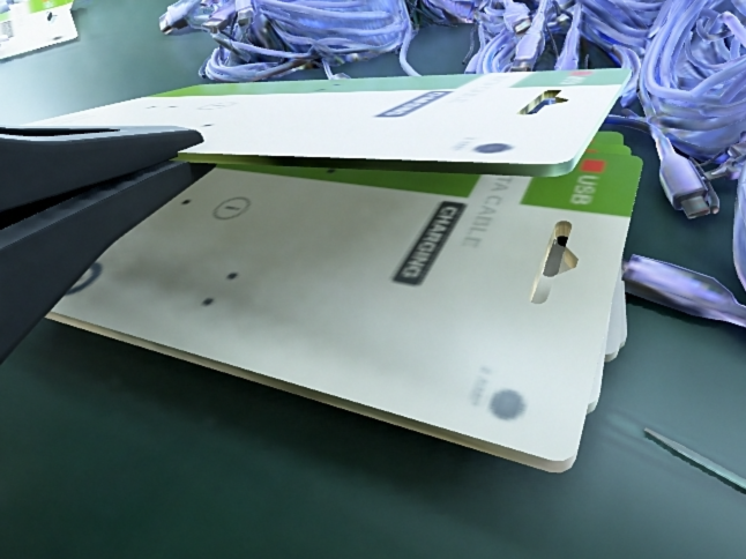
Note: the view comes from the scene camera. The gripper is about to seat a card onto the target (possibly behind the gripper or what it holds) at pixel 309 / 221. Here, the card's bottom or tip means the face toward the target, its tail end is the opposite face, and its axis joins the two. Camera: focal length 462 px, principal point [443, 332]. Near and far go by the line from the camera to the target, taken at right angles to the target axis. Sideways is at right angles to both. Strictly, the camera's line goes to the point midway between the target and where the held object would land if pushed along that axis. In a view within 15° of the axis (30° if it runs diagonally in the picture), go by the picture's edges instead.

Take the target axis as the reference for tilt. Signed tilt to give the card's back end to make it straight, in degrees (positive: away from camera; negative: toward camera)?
-11.9°
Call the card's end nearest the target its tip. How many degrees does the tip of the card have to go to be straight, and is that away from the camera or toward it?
11.9°, away from the camera
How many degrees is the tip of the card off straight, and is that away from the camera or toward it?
11.9°, toward the camera
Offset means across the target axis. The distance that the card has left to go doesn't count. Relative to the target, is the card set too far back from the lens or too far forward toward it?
Too far back from the lens, 27.7 mm.
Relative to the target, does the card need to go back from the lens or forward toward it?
Forward toward the lens, 27.7 mm.
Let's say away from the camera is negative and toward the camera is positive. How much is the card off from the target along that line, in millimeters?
-27.7 mm
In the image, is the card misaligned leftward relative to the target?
No
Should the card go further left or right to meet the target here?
left
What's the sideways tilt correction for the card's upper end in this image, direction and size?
Left, 6.8°
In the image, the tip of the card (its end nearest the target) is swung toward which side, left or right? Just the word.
left
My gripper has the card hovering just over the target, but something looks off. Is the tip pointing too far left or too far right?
Too far left.
